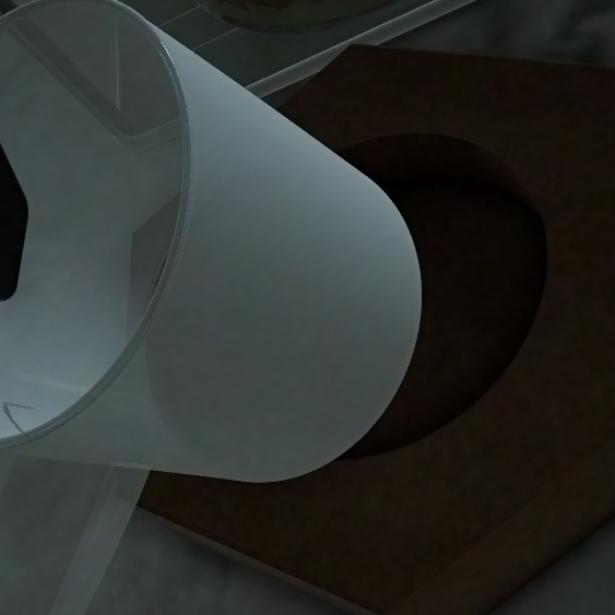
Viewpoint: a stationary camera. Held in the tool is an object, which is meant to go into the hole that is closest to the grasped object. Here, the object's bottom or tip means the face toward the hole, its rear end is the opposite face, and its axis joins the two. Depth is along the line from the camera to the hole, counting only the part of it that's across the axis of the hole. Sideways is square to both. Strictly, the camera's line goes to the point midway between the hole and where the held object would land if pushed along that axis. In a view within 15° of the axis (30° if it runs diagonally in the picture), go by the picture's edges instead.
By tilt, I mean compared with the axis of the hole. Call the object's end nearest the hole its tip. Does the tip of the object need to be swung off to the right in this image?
No.

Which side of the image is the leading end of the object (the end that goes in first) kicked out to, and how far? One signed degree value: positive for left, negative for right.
-13°

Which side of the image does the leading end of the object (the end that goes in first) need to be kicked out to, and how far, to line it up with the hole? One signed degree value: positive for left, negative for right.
13°

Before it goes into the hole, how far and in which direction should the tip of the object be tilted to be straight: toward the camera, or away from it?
7° toward the camera

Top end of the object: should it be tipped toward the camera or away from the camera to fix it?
away

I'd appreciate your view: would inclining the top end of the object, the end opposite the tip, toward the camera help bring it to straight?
No

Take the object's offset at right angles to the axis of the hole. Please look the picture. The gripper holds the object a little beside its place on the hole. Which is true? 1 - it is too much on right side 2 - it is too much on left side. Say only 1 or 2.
2

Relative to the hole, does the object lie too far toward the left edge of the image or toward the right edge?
It lies too far toward the left edge.
